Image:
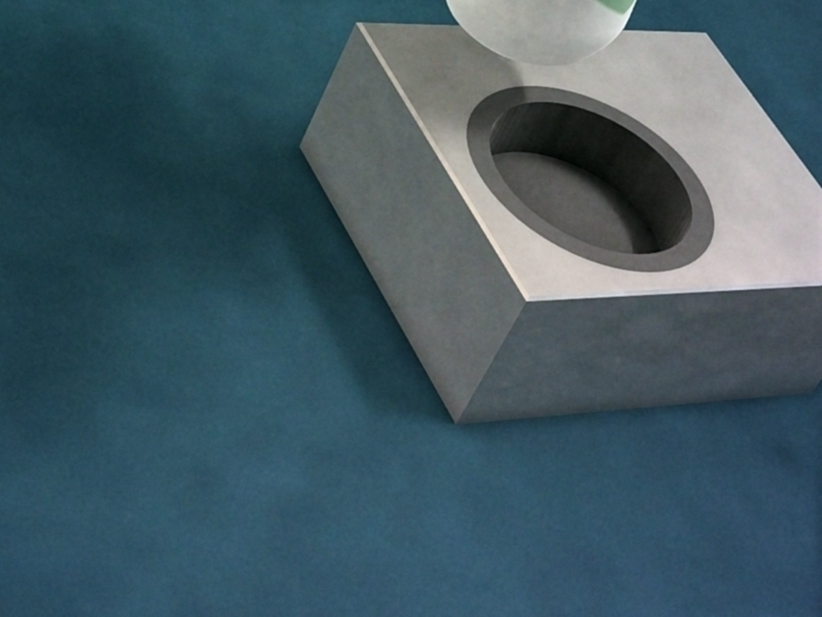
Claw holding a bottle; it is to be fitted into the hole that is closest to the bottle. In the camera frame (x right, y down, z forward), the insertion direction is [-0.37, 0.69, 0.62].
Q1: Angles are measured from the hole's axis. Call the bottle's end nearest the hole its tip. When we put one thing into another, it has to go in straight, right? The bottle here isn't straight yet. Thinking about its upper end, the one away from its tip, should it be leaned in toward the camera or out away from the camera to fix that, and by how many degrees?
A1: In toward the camera, 3.4 degrees.
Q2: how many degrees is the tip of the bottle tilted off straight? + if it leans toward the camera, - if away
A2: +3.4°
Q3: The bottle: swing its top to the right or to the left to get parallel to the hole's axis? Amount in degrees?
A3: right, 4.9°
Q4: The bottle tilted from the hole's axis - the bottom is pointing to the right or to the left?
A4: right
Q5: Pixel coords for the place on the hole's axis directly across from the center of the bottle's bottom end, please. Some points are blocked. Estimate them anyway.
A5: [616, 133]
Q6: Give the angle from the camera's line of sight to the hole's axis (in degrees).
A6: 57.0°
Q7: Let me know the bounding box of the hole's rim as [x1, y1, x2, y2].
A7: [489, 101, 691, 253]
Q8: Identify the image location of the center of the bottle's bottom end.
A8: [513, 36]
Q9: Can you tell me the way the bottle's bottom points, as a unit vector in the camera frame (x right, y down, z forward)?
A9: [-0.31, 0.76, 0.57]
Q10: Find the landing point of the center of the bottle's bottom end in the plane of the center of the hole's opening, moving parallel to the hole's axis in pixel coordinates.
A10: [491, 79]
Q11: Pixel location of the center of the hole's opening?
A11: [591, 175]
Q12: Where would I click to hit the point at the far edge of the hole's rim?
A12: [617, 123]
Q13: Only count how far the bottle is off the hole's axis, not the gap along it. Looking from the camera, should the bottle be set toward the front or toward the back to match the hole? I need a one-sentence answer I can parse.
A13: It should be set toward the front.
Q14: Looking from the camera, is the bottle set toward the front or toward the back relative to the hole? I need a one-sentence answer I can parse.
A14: It is set toward the back.
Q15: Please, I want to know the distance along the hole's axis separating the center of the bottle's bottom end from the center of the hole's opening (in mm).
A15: 10 mm
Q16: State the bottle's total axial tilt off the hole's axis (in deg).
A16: 6.0°
